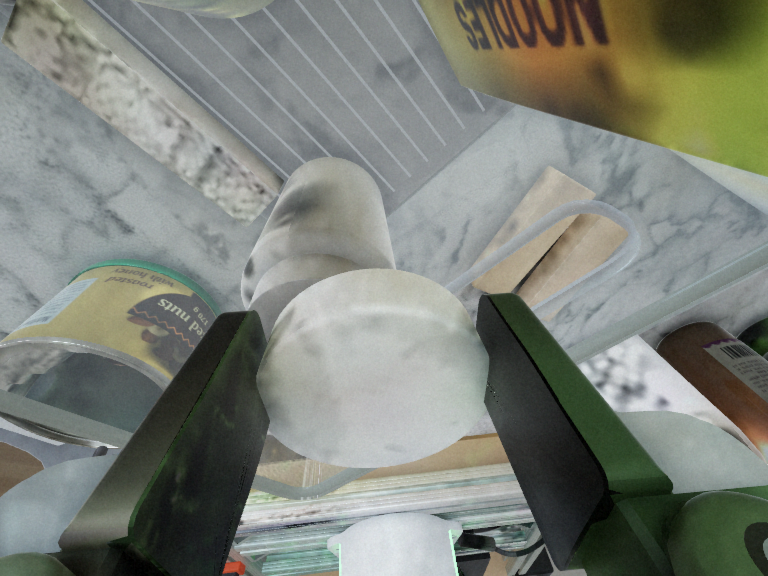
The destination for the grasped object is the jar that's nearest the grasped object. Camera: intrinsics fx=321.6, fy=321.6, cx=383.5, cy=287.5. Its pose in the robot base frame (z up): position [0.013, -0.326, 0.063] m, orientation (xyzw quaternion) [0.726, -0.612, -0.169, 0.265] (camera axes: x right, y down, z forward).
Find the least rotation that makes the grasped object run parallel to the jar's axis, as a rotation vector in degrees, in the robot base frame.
[1, -4, 0]
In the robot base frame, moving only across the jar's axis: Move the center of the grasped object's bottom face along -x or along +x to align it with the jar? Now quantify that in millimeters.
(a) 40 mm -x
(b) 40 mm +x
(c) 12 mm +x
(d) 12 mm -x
d
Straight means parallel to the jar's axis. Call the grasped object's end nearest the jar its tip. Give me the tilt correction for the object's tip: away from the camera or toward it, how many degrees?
Toward the camera, 4°
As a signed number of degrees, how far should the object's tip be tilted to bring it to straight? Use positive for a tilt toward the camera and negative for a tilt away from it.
+4°
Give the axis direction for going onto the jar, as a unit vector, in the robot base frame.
[0.00, 0.00, -1.00]
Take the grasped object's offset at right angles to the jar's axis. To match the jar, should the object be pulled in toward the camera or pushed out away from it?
Pushed out
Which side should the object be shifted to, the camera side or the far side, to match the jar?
The far side, 11 mm.
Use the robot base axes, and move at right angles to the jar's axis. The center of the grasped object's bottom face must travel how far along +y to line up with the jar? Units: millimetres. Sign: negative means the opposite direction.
13
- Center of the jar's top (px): (318, 337)
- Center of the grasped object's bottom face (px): (374, 355)
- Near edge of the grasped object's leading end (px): (383, 266)
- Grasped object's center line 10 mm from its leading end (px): (376, 390)
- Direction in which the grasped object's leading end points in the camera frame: [-0.07, -0.53, 0.85]
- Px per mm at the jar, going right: 3.5
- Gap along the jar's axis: 16 mm
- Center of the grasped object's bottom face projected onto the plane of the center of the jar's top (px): (370, 310)
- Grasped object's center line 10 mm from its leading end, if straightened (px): (376, 392)
